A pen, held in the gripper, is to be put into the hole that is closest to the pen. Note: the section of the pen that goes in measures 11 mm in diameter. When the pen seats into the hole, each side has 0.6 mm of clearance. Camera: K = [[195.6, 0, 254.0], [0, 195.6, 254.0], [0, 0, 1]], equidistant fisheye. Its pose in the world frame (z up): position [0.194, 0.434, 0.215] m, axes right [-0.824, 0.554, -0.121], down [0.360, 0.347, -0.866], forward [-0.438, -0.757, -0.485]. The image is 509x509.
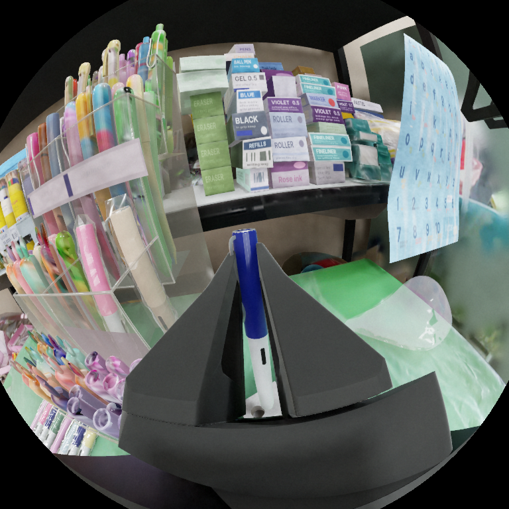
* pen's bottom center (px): x=267, y=406
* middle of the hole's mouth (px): x=257, y=411
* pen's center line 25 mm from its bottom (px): x=264, y=389
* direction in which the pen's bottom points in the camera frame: [0.11, 0.97, 0.22]
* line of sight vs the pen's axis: 33°
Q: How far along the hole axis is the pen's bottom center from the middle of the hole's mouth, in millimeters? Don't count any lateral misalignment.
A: Hard to tell at this size: probably 0 to 20 mm. A closer look would settle it.
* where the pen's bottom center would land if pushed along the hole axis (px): x=268, y=411
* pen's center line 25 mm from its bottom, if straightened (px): x=264, y=397
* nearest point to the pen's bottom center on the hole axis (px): x=255, y=406
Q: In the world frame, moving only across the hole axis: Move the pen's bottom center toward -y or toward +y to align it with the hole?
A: -y
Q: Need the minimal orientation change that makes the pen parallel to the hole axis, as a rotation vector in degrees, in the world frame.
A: [-13, 9, 0]
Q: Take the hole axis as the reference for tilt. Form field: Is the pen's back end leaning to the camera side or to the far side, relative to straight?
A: The back end leans 15° to the far side.
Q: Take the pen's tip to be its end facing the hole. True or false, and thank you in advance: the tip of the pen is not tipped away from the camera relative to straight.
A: True
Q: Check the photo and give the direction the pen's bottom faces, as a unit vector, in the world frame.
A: [0.16, 0.23, -0.96]
